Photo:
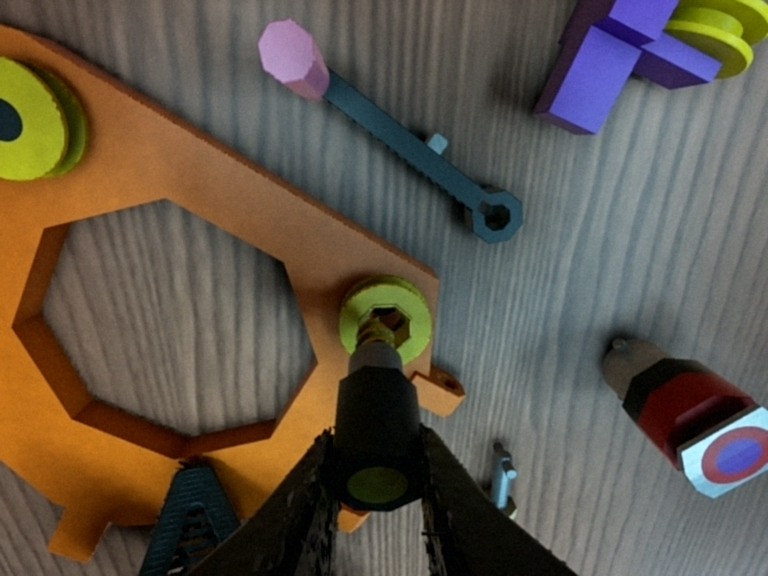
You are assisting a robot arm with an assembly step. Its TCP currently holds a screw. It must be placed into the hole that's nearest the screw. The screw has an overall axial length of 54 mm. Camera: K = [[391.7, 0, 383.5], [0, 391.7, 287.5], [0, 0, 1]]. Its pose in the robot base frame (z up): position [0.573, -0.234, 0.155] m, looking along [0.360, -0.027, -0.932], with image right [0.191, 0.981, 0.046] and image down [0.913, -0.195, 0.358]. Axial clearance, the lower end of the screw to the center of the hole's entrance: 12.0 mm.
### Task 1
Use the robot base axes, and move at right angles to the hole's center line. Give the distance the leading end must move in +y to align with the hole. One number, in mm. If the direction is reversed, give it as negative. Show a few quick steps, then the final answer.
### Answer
Move right ≈ 3.7 mm, along [0.12, 0.99, 0.00]
Move away from the camera ≈ 5.9 mm, along [0.99, -0.12, 0.00]
y: 3.7 × 0.99 + 5.9 × -0.12 = 3.0 mm
So: 3.0
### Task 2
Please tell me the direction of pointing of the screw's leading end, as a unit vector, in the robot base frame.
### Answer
[-0.18, 0.05, -0.98]
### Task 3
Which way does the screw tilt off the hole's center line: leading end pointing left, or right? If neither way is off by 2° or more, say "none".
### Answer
none
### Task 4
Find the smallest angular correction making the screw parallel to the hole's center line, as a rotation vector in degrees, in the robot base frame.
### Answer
[-3, -10, 0]
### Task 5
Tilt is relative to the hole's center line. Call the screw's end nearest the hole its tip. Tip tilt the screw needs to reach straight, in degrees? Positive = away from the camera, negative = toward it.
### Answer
+11°
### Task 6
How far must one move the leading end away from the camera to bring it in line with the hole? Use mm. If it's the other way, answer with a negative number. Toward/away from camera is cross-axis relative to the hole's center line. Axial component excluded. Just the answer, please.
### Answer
5.9
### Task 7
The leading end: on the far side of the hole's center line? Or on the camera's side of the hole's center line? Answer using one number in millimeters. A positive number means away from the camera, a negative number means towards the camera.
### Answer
-5.9
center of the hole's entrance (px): (385, 329)
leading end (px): (374, 330)
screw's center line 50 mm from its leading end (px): (377, 470)
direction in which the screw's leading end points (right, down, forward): [-0.03, -0.52, 0.85]
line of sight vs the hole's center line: 27°
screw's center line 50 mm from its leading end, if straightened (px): (380, 440)
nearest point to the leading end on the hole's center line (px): (387, 345)
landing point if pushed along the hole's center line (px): (373, 315)
